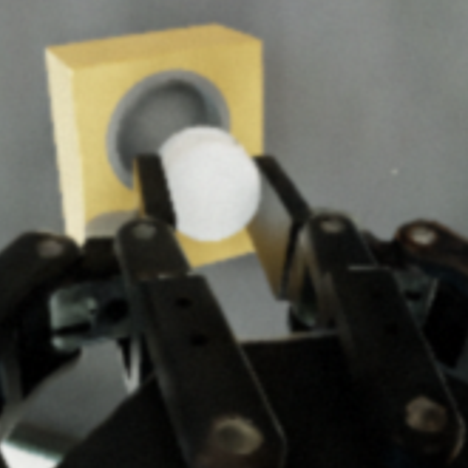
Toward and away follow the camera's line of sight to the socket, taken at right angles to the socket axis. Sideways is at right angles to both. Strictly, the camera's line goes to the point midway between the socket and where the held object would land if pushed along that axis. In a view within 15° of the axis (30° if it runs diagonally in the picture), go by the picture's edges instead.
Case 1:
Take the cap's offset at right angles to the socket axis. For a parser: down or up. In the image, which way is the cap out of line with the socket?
down
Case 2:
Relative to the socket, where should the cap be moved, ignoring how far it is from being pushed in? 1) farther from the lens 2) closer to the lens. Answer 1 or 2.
2
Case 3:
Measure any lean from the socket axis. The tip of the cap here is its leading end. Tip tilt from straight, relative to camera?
16.0° away from the camera.
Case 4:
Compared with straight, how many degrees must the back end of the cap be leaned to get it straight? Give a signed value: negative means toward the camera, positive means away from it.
+16.0°
